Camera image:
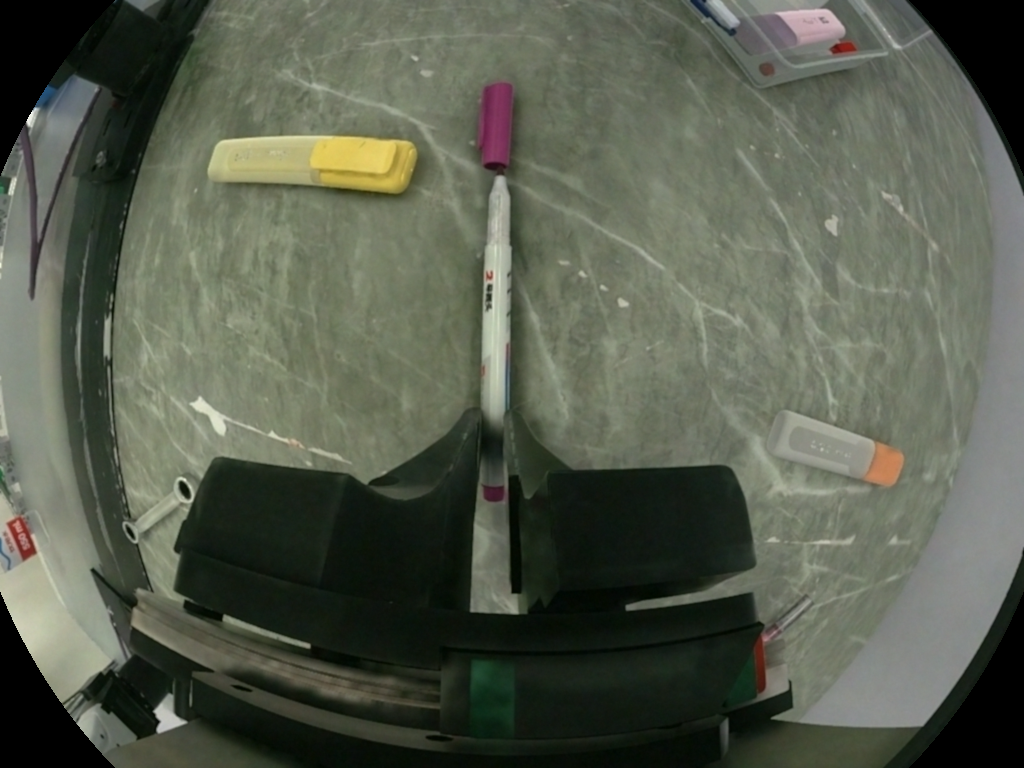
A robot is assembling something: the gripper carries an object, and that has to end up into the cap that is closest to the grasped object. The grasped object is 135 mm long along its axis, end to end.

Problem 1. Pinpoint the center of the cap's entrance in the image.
[495, 166]

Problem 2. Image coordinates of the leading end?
[500, 165]

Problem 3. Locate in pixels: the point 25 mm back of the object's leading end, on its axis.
[498, 222]

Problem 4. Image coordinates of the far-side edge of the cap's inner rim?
[494, 170]

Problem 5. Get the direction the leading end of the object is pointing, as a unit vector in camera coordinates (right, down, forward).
[0.02, -0.99, -0.12]

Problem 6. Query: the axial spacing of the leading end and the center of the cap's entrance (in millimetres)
1.4

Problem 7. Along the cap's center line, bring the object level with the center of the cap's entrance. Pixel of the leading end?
[500, 162]

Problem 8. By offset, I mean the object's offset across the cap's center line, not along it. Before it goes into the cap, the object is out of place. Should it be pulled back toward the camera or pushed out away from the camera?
Pushed out

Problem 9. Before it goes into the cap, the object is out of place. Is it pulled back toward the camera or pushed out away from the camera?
Pulled back

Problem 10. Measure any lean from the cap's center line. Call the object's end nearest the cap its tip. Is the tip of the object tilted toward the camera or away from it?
away

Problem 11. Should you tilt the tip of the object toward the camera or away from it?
toward

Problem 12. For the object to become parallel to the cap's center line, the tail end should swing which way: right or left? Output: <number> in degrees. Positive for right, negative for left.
-1

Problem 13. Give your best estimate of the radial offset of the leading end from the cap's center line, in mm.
5.0

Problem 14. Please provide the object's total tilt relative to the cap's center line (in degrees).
4
